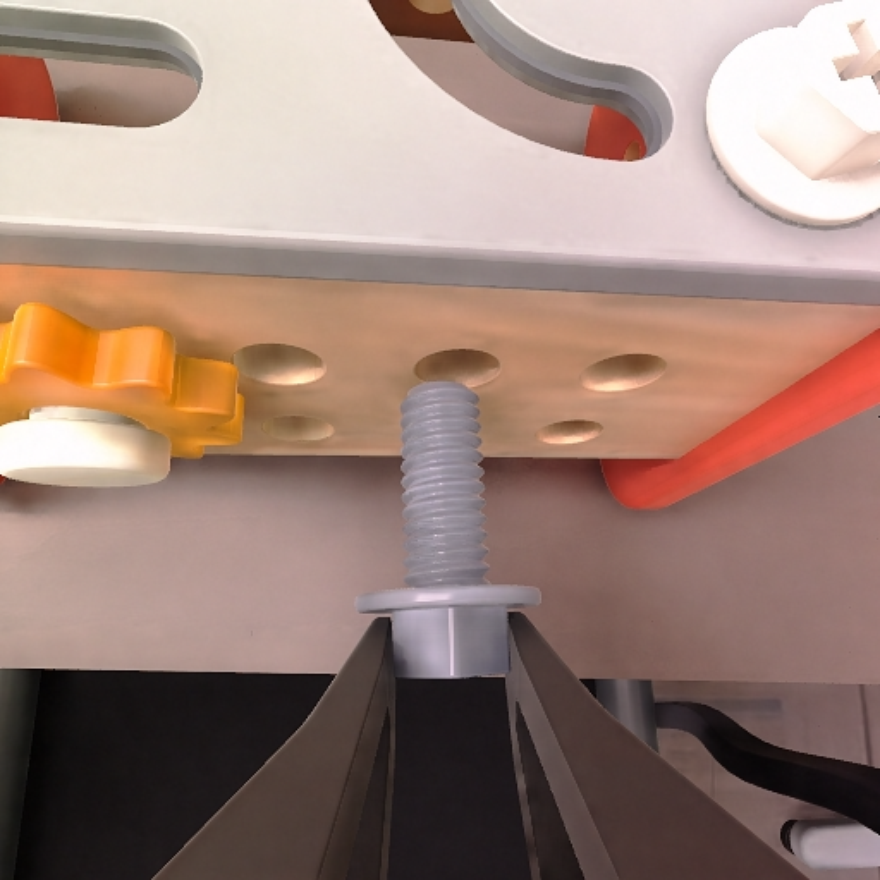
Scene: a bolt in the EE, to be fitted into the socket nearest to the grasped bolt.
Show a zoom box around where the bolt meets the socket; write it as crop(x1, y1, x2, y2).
crop(300, 270, 700, 670)
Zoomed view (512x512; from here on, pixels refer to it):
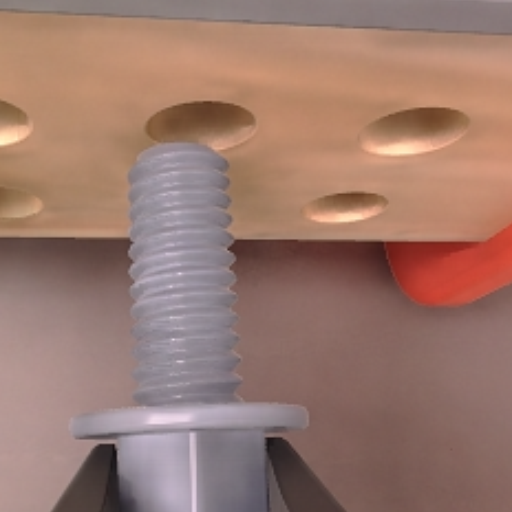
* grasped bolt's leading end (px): x=180, y=158
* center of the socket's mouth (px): x=200, y=127
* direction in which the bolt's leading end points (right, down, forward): [-0.04, -0.95, 0.31]
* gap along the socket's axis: 0.0048 m
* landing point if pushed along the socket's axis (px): x=179, y=130

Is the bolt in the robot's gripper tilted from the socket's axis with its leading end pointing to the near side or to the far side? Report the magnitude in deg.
near side, 2 degrees

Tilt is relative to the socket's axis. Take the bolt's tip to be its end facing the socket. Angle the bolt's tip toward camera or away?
away

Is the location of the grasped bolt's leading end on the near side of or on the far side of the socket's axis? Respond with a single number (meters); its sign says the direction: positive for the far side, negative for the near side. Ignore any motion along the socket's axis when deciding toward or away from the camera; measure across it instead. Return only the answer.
0.0007

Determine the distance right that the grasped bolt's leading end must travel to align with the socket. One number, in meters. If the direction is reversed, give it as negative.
0.0033

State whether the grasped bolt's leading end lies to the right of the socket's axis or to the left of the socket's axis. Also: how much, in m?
left, 0.0033 m

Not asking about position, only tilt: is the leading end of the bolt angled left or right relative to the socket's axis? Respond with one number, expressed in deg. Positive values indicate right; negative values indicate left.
0

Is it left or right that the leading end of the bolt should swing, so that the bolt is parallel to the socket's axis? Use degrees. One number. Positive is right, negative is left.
0
